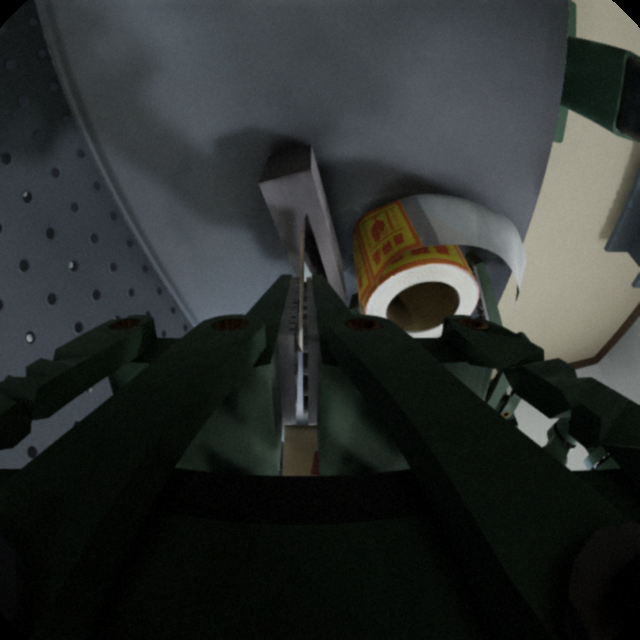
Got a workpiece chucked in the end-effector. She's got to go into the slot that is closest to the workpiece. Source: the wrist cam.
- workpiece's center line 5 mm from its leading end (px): (311, 267)
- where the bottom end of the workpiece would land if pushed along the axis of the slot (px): (311, 256)
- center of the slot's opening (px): (312, 258)
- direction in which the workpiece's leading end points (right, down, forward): [-0.03, -0.84, 0.54]
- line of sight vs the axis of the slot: 39°
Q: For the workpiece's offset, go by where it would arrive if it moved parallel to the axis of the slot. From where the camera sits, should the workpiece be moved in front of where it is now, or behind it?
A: behind
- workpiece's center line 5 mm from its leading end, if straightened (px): (311, 266)
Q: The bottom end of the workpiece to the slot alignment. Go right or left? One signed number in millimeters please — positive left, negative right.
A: -0.3
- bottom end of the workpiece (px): (311, 260)
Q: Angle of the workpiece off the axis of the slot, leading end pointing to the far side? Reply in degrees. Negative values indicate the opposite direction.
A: -6
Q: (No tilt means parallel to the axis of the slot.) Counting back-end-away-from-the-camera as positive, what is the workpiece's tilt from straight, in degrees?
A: 6 degrees
